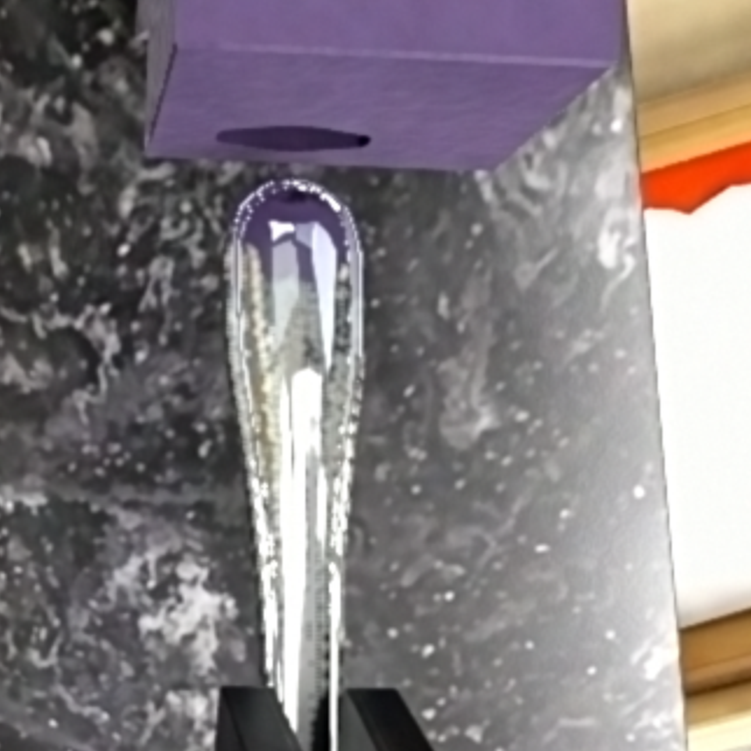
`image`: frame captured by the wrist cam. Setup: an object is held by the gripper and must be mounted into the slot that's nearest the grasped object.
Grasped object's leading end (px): [290, 180]
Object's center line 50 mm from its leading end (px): [300, 506]
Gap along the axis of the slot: 6 mm
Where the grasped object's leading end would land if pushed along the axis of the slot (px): [292, 138]
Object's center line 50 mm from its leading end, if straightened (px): [275, 530]

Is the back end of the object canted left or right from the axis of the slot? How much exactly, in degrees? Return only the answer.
Right, 4 deg

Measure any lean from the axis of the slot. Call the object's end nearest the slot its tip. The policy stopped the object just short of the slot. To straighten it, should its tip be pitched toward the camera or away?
Its tip should be pitched toward the camera.
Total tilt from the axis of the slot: 18 deg
